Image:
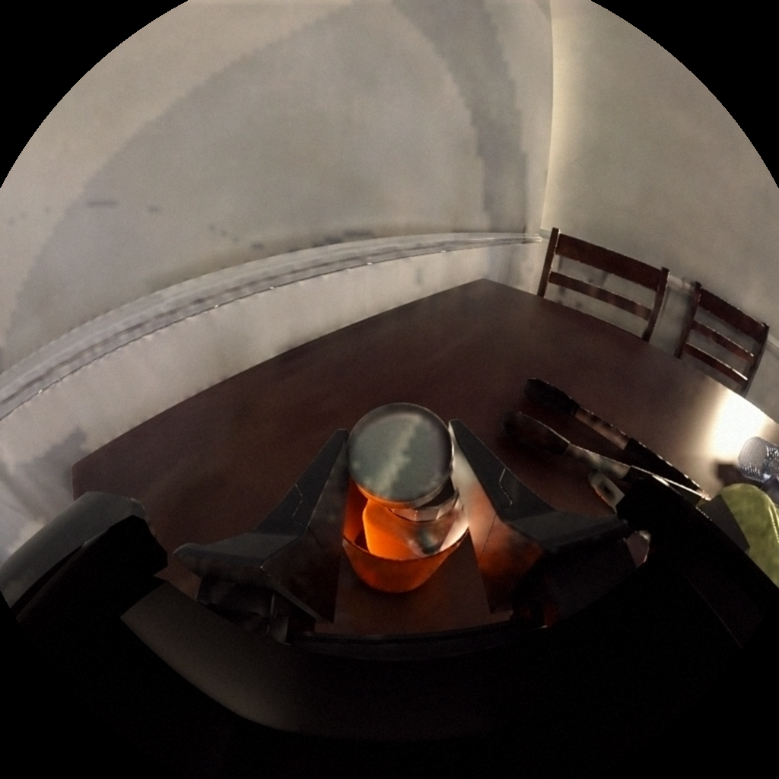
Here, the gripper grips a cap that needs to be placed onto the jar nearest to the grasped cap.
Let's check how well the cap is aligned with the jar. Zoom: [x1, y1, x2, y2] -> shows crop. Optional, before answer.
[310, 350, 500, 540]
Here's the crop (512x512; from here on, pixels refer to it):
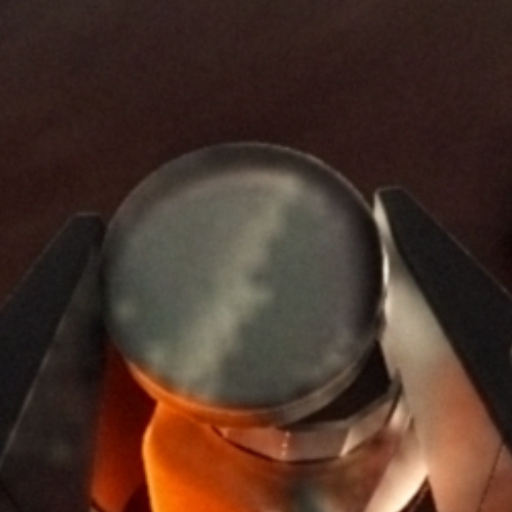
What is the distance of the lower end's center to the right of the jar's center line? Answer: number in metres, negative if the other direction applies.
-0.010
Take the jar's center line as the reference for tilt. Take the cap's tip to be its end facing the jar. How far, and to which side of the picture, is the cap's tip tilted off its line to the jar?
4° to the right
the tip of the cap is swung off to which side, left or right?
right
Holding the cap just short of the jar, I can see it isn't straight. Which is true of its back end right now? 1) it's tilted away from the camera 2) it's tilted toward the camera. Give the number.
2
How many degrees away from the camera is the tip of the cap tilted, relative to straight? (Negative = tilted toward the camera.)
20°
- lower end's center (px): (245, 297)
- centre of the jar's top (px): (300, 338)
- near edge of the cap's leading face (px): (226, 429)
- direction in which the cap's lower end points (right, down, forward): [0.08, 0.57, 0.82]
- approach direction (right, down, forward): [-0.04, 0.80, 0.59]
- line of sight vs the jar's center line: 38°
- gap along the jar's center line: 0.008 m
